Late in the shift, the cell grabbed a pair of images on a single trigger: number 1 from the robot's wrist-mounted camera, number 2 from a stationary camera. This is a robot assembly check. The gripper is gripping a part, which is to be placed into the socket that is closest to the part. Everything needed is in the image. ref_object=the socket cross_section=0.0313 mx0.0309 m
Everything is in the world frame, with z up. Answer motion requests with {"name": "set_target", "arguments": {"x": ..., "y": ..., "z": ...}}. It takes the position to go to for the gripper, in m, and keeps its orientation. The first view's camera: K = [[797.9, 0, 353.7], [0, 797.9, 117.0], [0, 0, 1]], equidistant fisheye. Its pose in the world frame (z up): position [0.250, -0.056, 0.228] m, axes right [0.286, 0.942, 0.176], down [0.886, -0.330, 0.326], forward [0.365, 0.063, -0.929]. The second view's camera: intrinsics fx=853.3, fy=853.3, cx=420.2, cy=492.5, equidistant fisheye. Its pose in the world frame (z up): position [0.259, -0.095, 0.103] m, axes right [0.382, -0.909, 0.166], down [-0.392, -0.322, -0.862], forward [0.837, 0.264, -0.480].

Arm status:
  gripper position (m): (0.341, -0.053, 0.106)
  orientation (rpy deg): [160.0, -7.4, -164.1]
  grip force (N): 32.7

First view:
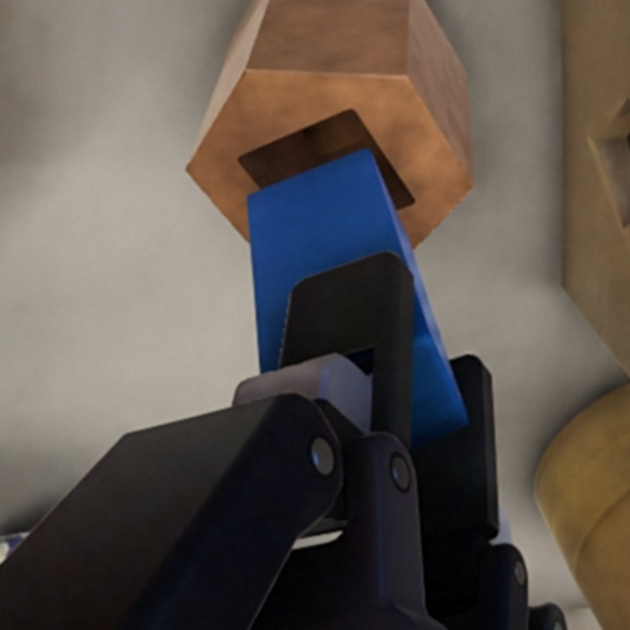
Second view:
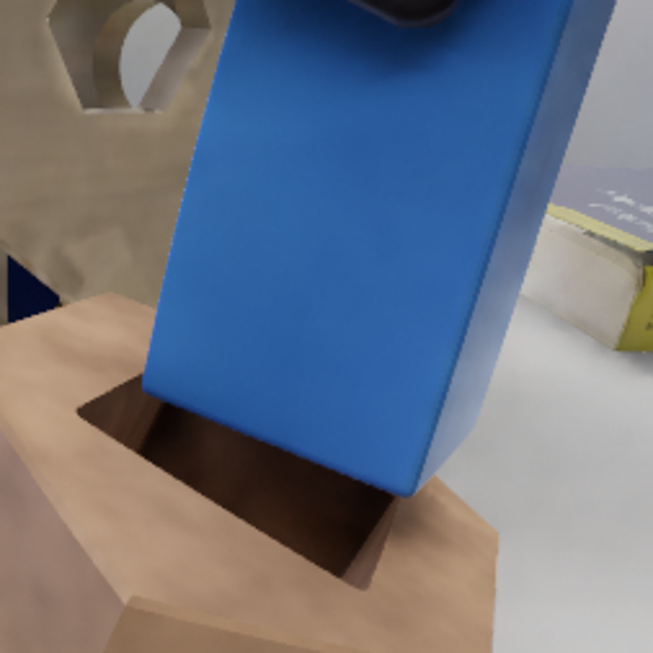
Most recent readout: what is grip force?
32.7 N
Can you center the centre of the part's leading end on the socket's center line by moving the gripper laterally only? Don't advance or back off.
{"name": "set_target", "arguments": {"x": 0.334, "y": -0.052, "z": 0.108}}
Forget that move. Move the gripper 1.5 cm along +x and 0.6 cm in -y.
{"name": "set_target", "arguments": {"x": 0.356, "y": -0.059, "z": 0.106}}
